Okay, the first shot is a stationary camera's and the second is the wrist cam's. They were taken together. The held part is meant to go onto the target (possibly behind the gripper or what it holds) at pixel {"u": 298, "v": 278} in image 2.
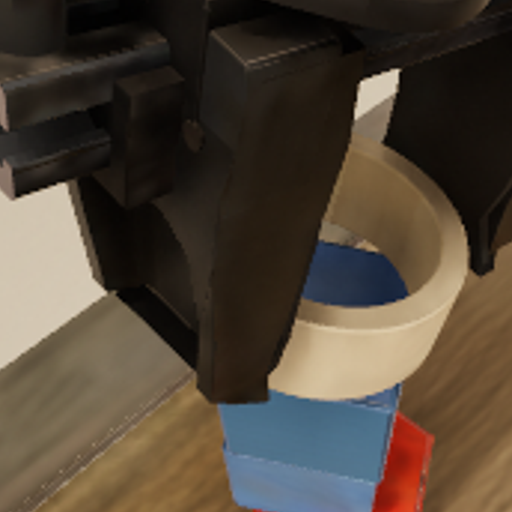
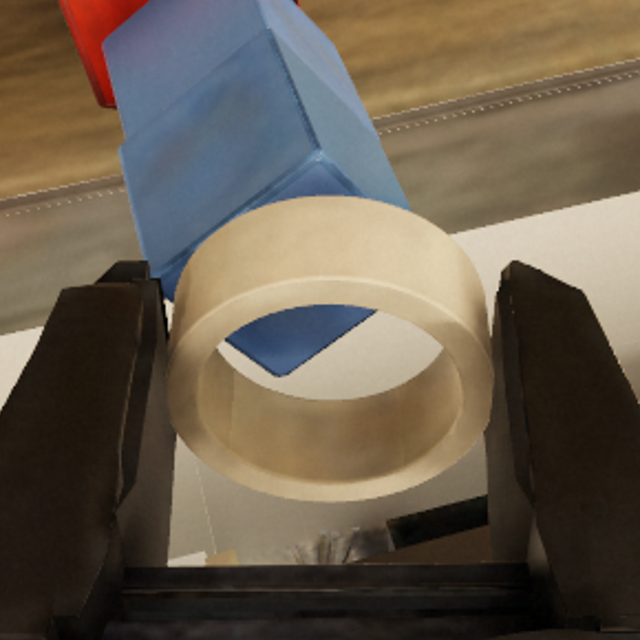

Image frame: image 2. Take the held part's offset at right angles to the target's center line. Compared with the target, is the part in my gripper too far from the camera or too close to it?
It's too far from the camera.

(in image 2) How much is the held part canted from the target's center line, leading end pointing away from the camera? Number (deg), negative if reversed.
5

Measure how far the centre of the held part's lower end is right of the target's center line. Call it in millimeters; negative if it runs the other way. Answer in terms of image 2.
2.2

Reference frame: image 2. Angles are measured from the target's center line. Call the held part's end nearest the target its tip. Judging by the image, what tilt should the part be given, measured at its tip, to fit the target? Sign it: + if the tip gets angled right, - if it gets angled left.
-14°

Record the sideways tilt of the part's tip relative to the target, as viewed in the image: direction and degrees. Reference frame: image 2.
Right, 14°
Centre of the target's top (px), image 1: (321, 313)
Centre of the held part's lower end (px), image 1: (309, 292)
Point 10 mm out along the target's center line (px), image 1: (322, 276)
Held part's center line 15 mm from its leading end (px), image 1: (331, 217)
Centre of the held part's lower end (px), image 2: (330, 315)
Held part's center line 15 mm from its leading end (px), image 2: (330, 400)
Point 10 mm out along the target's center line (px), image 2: (317, 329)
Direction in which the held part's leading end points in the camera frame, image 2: [-0.01, -0.70, 0.71]
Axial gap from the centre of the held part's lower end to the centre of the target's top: 7.6 mm
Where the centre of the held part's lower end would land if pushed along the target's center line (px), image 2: (316, 276)
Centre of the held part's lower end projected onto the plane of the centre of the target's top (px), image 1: (309, 320)

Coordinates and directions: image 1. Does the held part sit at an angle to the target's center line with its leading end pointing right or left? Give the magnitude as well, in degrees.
Left, 12°

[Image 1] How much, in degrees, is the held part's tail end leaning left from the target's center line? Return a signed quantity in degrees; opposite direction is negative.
-12
